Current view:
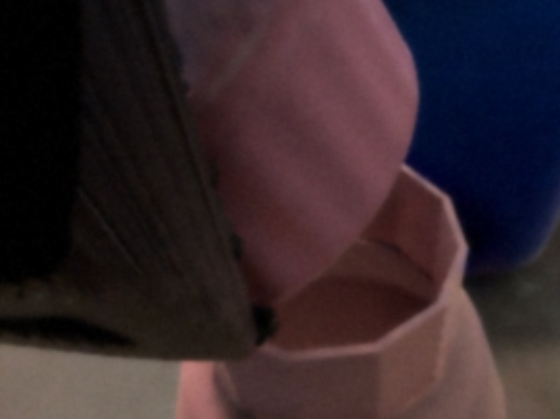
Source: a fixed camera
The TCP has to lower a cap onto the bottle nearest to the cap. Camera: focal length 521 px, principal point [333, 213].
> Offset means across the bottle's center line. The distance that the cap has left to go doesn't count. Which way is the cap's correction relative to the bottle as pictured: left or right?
Right
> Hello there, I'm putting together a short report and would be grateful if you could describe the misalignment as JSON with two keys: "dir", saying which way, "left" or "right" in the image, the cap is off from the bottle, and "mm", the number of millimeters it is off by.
{"dir": "left", "mm": 8.1}
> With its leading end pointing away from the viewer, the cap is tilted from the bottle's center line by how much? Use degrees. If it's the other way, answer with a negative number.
7
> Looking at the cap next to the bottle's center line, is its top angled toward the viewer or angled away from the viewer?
toward
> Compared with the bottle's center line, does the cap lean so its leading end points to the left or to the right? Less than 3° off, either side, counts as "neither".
right
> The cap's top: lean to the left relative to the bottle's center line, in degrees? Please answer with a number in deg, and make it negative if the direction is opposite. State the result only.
29
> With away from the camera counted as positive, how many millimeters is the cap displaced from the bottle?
2.4 mm
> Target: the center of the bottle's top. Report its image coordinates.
[321, 235]
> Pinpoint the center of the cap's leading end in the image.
[257, 158]
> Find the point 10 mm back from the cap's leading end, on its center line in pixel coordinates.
[212, 117]
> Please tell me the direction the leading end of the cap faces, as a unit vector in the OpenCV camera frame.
[0.50, 0.48, 0.72]
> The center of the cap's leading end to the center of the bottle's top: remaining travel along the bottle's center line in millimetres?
15.8 mm
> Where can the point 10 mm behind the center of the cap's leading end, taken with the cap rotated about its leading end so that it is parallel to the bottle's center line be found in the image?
[245, 100]
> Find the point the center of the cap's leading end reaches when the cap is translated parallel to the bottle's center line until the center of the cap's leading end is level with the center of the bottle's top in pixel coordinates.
[272, 232]
